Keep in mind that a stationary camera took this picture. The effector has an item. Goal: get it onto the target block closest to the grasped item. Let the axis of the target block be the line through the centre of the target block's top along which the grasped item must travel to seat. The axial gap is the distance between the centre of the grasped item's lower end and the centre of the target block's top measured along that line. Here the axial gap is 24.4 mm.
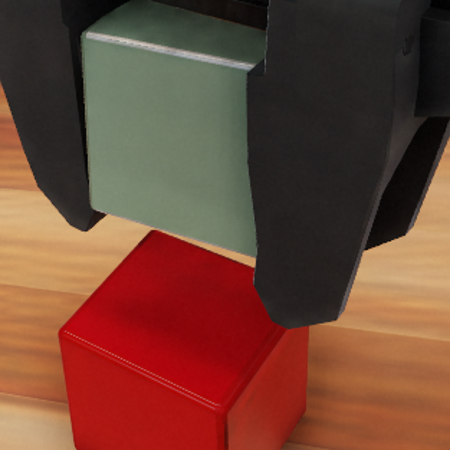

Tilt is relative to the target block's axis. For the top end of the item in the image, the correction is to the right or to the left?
left
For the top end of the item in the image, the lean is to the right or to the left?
right
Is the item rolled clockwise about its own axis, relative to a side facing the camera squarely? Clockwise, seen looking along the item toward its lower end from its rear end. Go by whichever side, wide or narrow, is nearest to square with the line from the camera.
yes
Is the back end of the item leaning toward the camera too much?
No
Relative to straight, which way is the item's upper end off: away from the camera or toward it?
Its upper end is off away from the camera.
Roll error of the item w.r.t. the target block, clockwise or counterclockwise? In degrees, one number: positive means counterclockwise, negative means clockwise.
5
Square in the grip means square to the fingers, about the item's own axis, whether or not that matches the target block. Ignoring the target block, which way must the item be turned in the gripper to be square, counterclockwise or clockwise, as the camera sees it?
It must be turned clockwise in the gripper.
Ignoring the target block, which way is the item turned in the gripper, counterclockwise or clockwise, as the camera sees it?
It's turned counterclockwise in the gripper.
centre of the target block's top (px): (183, 308)
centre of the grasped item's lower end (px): (225, 185)
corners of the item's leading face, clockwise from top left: (176, 119), (357, 161), (287, 270), (88, 210)
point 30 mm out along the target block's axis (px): (174, 157)
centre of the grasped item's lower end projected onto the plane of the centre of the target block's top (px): (228, 306)
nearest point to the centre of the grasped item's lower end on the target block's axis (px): (176, 188)
